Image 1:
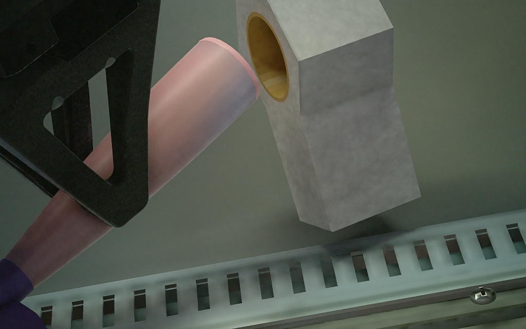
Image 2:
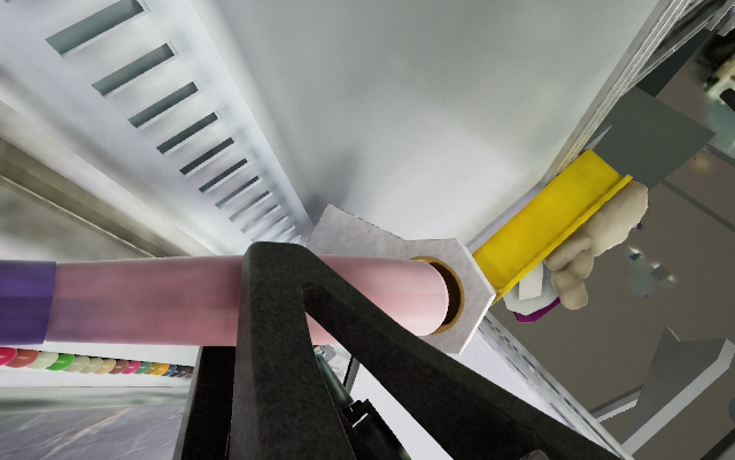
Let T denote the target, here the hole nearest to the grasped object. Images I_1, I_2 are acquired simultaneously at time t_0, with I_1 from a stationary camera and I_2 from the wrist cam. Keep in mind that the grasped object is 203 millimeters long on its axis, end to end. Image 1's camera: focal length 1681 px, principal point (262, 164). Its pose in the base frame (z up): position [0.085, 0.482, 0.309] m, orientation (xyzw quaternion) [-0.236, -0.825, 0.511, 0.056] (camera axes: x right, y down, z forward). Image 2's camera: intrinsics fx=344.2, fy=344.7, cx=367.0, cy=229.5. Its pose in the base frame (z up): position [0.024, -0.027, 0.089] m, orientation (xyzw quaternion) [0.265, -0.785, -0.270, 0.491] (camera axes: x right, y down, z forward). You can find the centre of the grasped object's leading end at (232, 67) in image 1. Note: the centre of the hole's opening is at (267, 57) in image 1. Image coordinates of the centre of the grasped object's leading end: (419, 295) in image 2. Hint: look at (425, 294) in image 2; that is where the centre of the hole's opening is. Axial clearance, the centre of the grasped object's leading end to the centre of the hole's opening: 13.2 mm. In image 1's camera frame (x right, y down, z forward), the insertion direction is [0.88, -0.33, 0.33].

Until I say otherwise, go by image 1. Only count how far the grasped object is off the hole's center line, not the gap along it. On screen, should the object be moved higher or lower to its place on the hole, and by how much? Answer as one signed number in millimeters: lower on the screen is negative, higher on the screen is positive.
-0.6 mm
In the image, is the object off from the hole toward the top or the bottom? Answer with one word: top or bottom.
top
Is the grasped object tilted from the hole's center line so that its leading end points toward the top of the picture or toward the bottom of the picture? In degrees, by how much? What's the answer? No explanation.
up, 19°
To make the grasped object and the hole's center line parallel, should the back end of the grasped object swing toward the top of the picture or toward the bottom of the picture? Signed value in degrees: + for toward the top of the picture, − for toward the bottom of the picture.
19
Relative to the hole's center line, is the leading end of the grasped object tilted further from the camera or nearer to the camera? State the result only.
further
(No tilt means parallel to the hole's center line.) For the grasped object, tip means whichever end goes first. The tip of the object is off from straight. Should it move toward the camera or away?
toward
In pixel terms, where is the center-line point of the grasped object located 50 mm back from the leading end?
(131, 157)
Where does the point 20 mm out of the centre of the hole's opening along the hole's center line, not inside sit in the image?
(215, 75)
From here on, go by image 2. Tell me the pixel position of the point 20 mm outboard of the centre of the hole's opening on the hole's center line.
(412, 295)
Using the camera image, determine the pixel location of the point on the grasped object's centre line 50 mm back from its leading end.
(313, 305)
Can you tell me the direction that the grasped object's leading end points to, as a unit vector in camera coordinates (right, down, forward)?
[0.69, 0.08, 0.72]
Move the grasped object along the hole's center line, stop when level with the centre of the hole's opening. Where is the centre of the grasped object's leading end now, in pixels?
(426, 294)
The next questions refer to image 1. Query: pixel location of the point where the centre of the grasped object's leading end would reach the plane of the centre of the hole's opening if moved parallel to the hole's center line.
(266, 55)
